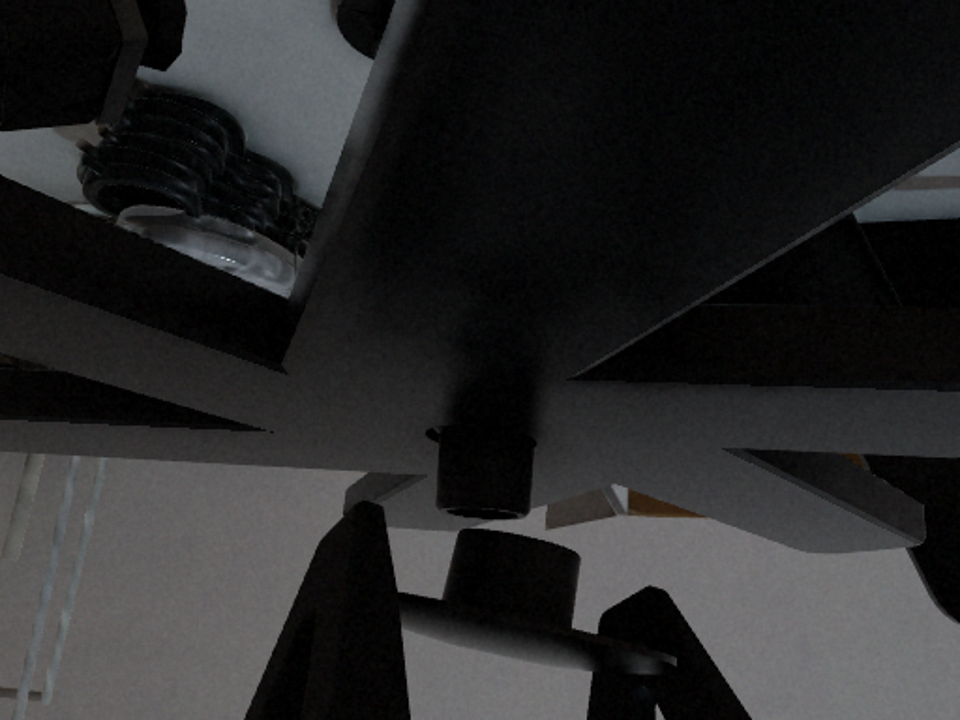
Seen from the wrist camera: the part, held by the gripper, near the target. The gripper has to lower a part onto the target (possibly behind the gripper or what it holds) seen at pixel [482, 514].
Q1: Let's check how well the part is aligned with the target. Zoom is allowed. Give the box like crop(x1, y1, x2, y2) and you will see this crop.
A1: crop(390, 410, 700, 720)
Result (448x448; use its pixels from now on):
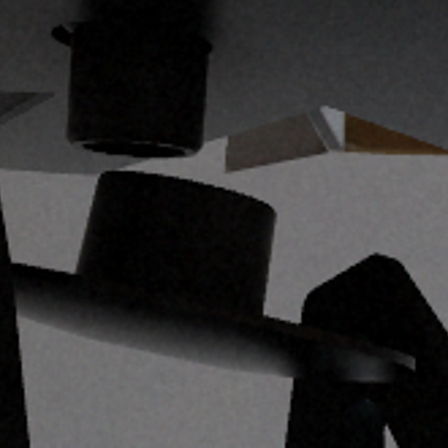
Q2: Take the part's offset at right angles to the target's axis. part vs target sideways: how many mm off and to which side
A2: 6 mm, right
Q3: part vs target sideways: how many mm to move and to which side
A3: 6 mm, left
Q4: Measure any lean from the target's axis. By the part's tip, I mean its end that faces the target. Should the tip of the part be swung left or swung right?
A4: It should be swung left.
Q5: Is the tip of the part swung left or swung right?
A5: It's swung right.
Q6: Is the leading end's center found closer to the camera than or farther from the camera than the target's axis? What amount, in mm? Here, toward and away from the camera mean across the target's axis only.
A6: Unclear from this view: somewhere between 6 mm closer and 4 mm farther. I'd look again from closer, or from another side.
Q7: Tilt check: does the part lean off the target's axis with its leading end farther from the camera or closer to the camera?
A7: farther
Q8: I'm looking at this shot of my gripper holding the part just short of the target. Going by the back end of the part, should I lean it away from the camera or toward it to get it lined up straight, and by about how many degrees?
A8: Away from the camera, 2°
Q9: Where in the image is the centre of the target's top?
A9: (133, 149)
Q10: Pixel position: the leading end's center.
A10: (187, 192)
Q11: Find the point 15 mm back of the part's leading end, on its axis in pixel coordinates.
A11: (159, 338)
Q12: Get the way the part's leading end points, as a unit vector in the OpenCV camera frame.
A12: [0.21, -0.92, 0.32]
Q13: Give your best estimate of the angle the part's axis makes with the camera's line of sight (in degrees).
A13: 82°
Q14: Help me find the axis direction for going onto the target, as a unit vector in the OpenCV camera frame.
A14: [0.07, -0.95, 0.30]
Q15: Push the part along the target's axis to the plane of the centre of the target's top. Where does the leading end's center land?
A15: (190, 150)
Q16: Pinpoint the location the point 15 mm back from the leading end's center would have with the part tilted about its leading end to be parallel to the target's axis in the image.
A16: (178, 341)
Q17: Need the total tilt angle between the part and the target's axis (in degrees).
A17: 8°
